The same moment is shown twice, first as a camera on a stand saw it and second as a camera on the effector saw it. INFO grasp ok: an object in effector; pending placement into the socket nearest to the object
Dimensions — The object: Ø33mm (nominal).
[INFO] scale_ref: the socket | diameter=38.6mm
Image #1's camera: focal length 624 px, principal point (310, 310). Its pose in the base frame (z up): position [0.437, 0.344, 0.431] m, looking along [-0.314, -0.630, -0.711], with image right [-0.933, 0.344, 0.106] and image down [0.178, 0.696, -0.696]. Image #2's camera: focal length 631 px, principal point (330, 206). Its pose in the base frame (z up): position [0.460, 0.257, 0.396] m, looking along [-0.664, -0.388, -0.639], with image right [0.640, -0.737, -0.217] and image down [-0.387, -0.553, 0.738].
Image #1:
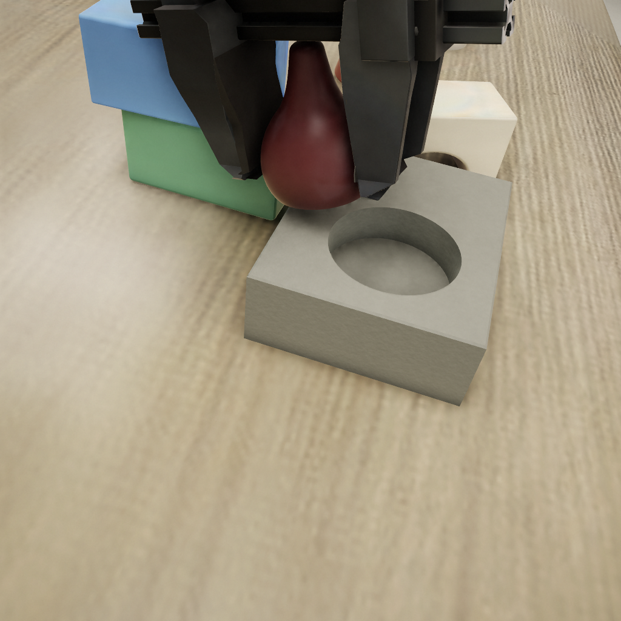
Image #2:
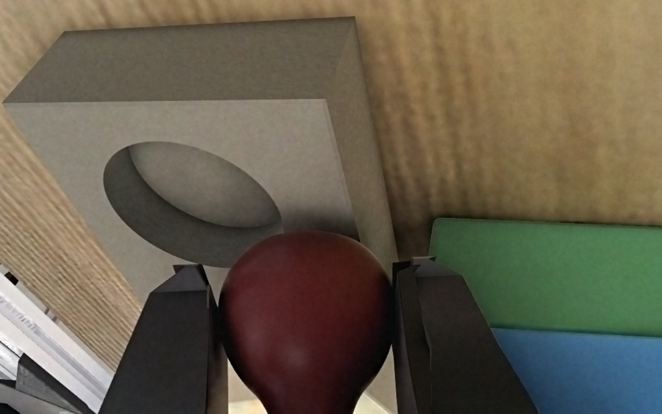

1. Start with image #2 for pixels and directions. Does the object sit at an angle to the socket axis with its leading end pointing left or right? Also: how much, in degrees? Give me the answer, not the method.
Left, 16°

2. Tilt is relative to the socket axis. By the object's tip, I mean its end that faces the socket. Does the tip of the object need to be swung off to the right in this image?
Yes.
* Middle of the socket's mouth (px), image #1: (394, 248)
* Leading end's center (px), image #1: (322, 187)
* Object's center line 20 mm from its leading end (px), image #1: (314, 120)
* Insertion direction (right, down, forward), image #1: [-0.11, 0.70, 0.71]
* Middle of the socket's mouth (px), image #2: (193, 211)
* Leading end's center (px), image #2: (306, 272)
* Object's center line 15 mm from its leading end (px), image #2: (308, 342)
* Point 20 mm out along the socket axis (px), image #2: (155, 290)
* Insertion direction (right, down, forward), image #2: [0.22, -0.74, 0.64]
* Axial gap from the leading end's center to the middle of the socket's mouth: 8.3 mm
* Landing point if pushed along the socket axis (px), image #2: (316, 239)
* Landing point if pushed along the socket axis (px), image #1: (318, 210)

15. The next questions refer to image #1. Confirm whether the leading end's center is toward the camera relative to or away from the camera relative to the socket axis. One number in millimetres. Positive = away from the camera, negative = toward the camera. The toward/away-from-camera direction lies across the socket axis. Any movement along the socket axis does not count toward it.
10.6

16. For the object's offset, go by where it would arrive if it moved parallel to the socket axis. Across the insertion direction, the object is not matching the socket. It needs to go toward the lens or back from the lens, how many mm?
Toward the lens, 10.6 mm.
